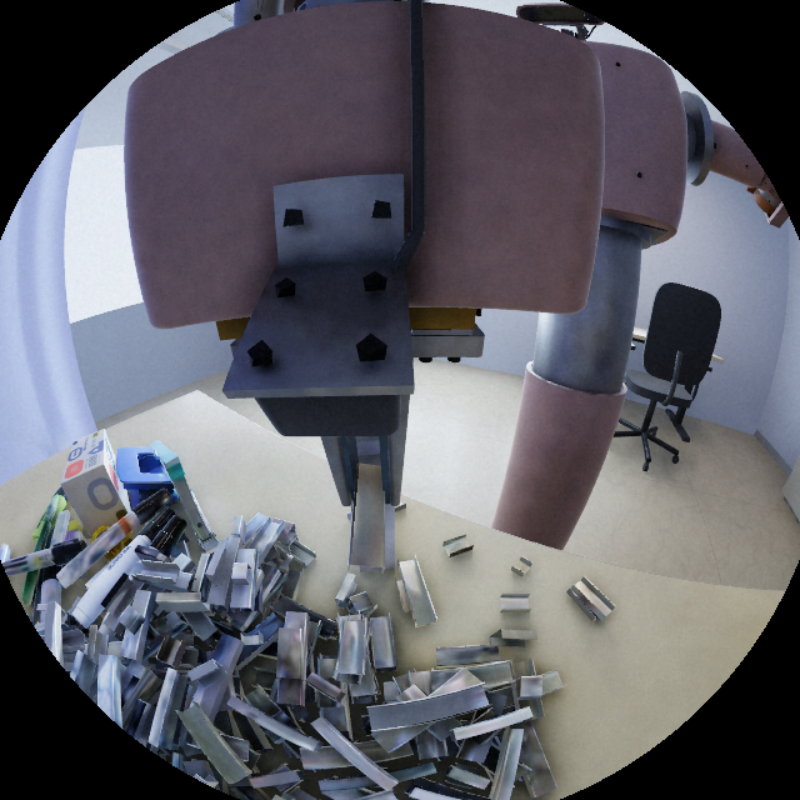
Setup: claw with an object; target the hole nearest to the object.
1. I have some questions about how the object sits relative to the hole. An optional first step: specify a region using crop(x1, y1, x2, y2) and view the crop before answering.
crop(290, 400, 440, 550)
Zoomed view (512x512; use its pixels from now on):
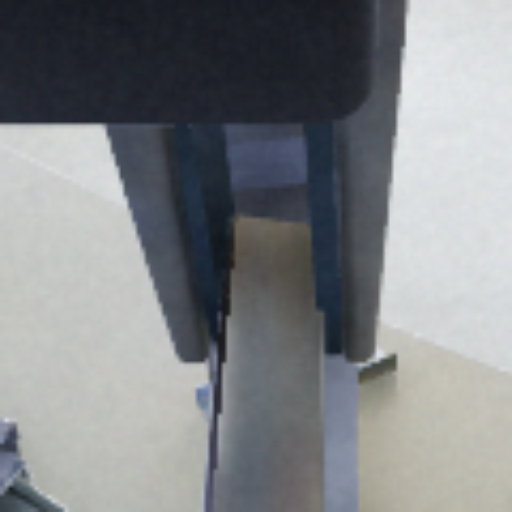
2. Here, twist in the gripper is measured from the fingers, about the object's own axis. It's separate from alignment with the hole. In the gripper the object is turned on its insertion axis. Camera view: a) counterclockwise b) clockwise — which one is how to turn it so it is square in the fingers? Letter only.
a
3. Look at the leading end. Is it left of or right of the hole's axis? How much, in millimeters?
Left, 2.7 mm
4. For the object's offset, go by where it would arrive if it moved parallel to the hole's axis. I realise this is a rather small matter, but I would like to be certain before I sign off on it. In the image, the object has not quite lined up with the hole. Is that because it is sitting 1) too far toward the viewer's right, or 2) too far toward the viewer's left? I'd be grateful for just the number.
2
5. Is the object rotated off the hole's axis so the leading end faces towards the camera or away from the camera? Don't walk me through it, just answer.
Towards
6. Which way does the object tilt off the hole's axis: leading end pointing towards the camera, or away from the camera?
Towards
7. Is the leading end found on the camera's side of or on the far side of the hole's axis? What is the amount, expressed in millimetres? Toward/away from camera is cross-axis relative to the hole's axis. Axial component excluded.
Far side, 0.4 mm
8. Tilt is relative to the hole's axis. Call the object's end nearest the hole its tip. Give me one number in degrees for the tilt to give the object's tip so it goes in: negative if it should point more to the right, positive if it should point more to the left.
+12°
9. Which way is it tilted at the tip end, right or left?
right
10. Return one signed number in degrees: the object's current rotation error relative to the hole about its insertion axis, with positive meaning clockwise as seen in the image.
10
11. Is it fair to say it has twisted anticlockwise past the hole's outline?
No
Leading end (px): (275, 236)
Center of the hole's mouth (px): (278, 163)
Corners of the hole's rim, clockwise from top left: (227, 144), (326, 135), (327, 180), (230, 190)
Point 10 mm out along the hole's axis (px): (287, 201)
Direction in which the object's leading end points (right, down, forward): [-0.03, -0.55, 0.83]
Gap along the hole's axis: 16.5 mm
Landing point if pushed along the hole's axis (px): (260, 169)
